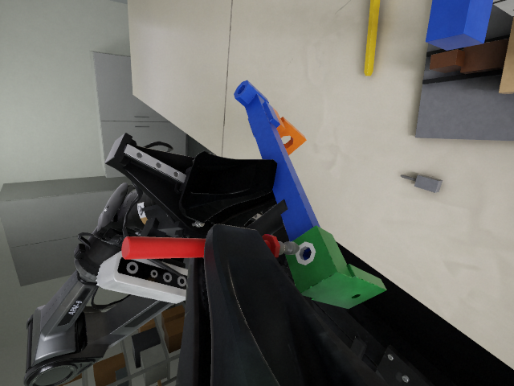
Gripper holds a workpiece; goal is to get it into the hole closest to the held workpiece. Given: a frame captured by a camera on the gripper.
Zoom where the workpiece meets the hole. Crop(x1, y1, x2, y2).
crop(250, 190, 350, 290)
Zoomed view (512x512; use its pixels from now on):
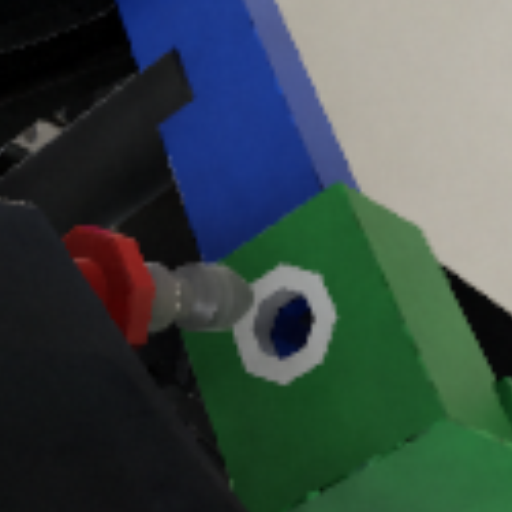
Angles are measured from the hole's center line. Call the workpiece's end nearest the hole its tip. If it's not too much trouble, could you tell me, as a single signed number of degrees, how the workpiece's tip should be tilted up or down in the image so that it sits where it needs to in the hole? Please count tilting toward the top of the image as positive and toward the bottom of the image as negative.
-15°
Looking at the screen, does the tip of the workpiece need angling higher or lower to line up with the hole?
Lower
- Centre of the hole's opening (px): (283, 323)
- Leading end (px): (242, 297)
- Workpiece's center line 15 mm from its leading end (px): (133, 297)
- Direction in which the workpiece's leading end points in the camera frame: [0.72, 0.14, 0.68]
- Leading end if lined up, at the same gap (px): (241, 304)
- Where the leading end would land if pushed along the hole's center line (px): (284, 316)
